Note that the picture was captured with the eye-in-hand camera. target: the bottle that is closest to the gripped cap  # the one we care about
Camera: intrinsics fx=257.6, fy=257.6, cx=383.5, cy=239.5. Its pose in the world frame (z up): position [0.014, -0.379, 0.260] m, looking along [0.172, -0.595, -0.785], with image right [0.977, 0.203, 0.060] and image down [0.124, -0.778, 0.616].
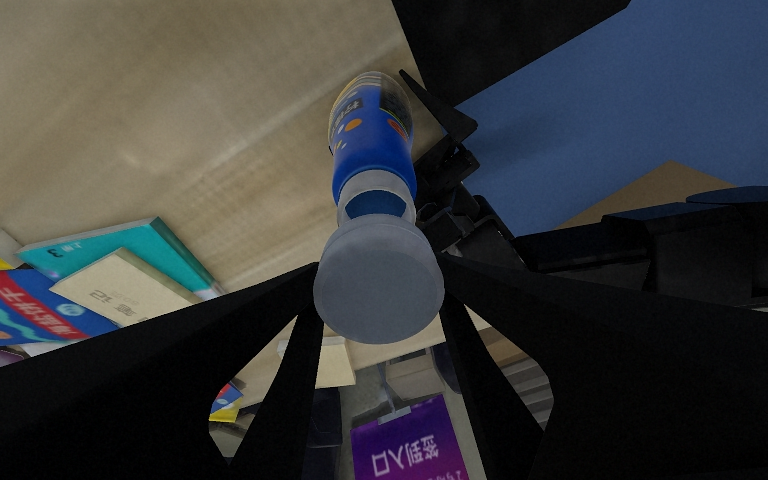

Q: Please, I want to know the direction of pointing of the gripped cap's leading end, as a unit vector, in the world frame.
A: [0.04, -0.19, -0.98]
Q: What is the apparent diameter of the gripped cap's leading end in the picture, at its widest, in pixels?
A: 111
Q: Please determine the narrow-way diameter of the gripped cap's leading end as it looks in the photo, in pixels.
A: 94
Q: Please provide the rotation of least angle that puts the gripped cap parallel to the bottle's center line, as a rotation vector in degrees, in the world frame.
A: [11, 3, 0]
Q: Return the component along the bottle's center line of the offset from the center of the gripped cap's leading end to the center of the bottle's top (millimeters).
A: 24.1
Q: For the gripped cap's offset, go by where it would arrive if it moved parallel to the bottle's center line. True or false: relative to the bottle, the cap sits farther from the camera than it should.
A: True
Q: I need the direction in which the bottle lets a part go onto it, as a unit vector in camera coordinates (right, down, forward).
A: [-0.06, -0.62, 0.79]
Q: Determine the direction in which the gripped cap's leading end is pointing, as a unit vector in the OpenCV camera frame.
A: [-0.05, -0.45, 0.89]
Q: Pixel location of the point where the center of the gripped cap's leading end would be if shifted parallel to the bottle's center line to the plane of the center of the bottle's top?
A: (375, 227)
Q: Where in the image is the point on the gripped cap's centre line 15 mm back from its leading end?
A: (379, 289)
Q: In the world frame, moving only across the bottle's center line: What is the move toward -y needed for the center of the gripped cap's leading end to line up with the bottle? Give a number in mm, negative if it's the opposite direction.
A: -3.3
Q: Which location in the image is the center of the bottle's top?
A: (376, 221)
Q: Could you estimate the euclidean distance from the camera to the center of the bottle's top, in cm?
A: 11.3 cm
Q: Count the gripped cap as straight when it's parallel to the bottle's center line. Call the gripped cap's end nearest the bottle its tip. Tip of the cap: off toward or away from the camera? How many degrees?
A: Away, 11°
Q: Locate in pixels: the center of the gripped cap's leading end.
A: (377, 264)
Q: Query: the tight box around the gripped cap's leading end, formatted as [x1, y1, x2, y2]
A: [321, 213, 432, 307]
